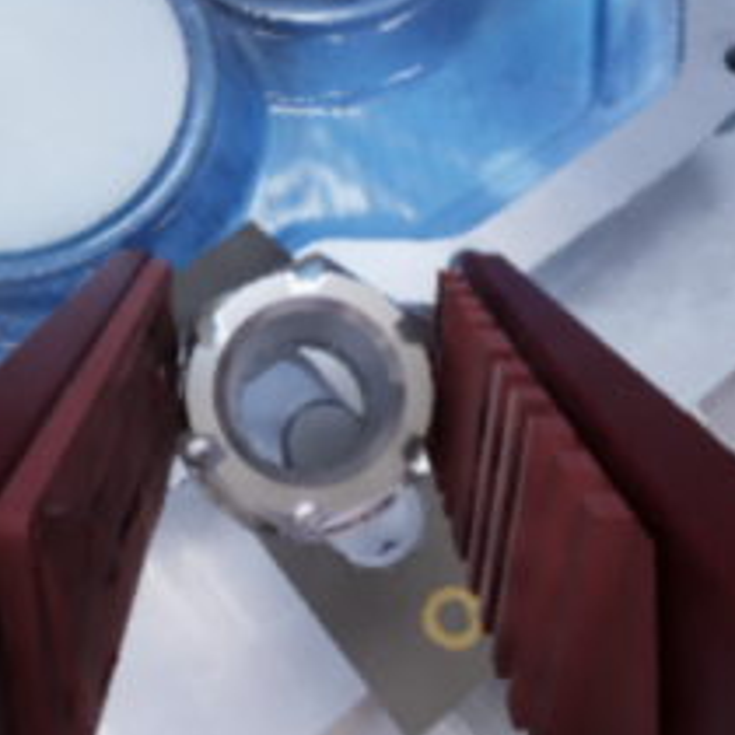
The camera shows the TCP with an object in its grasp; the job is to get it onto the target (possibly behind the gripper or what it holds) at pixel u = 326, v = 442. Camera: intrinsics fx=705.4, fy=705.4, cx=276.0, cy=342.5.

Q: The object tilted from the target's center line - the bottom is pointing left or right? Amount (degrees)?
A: 0 degrees
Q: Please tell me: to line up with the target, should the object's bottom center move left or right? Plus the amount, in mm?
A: 5 mm right
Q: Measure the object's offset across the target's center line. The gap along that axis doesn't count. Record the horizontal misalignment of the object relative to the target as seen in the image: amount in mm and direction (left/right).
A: 5 mm left
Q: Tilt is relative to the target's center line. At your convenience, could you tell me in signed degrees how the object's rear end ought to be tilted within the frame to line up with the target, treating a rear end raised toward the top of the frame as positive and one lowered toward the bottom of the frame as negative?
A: +4°
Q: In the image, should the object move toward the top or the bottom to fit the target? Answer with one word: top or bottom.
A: bottom
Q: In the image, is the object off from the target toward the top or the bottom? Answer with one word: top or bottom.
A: top
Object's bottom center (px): [301, 408]
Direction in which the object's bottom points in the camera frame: [0.01, 0.16, 0.99]
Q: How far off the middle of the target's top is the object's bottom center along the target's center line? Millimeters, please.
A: Can't tell exactly from nearly end-on: probably 20 to 32 mm. A side view would settle it.
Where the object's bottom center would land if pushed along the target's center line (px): [298, 429]
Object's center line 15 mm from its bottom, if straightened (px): [304, 389]
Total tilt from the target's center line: 4 degrees
